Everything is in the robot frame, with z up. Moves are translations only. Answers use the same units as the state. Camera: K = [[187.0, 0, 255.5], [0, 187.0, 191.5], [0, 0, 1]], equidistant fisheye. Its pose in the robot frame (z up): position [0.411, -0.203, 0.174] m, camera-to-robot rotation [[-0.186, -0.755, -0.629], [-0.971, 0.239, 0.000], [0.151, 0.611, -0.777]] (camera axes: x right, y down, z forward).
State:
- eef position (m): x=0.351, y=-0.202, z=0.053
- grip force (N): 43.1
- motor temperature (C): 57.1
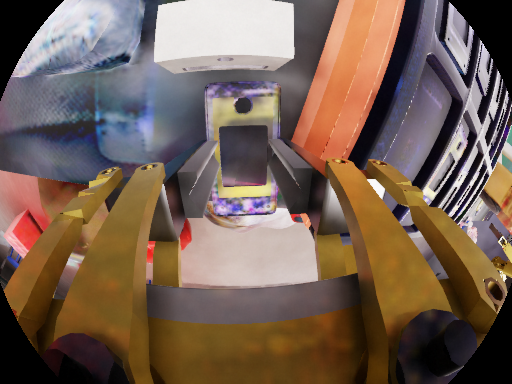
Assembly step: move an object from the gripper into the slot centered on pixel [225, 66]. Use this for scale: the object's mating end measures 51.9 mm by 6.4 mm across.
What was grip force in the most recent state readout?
43.1 N
